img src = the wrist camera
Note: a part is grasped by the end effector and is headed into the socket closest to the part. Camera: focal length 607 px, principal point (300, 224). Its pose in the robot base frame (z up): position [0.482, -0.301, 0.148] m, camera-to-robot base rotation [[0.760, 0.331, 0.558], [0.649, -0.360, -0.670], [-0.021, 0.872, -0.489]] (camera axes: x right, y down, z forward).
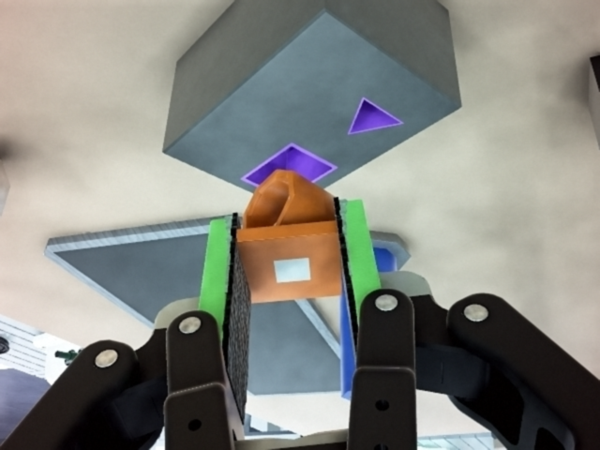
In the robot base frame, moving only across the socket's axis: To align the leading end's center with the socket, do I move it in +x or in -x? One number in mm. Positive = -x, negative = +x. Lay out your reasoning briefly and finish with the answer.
Move right ≈ 0.0 mm, along [0.78, 0.62, 0.00]
Move away from the camera ≈ 8.7 mm, along [0.62, -0.78, 0.00]
x: 0.0 × 0.78 + 8.7 × 0.62 = 5.4 mm
=> -5.4
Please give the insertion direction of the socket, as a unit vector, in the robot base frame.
[0.00, 0.00, -1.00]
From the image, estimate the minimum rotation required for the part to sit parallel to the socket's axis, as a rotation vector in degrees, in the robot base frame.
[14, 6, 0]
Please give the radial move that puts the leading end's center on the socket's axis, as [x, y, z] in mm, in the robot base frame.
[5.4, -6.8, 0.0]
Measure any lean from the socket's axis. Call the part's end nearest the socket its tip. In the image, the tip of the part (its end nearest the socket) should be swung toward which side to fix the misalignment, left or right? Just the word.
right
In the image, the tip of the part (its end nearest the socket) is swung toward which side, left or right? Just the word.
left
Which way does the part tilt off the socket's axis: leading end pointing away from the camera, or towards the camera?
Away
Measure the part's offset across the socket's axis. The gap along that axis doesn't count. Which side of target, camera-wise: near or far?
Near.
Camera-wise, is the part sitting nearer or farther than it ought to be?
nearer
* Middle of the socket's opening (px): (288, 173)
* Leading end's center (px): (287, 191)
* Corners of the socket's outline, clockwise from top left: (245, 178), (291, 146), (332, 168), (285, 197)
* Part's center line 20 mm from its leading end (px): (290, 236)
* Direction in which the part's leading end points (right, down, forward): [-0.06, -0.72, 0.69]
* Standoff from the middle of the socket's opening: 12.9 mm
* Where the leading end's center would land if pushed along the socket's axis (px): (288, 158)
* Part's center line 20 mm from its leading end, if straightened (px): (285, 245)
